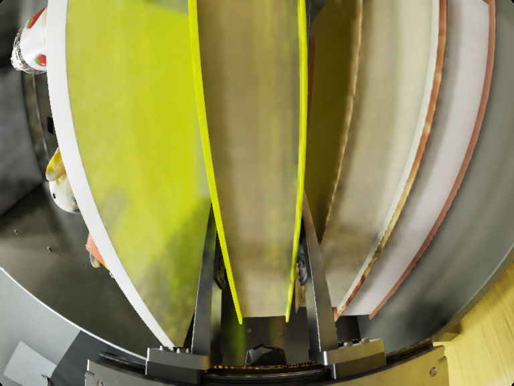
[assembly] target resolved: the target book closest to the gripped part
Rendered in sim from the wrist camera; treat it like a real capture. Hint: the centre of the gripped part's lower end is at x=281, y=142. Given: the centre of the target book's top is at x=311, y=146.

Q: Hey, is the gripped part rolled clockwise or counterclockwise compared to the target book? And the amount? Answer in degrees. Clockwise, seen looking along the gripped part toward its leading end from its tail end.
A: 1° counterclockwise

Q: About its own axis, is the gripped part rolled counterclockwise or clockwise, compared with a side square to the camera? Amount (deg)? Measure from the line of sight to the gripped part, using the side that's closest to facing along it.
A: 18° clockwise

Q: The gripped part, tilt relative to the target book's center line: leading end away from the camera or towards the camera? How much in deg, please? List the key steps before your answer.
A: If it were straight, the gripped part would be seen about 89° from end-on
It's seen about 84° from end-on
Its tail end leans 89 - 84 = 5° towards the camera, so its leading end points away from the camera
Answer: 5° away
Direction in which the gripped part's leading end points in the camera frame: [1.00, -0.05, -0.01]
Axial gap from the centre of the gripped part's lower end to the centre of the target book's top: 26.1 mm
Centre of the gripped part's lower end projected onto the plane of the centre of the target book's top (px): x=314, y=145
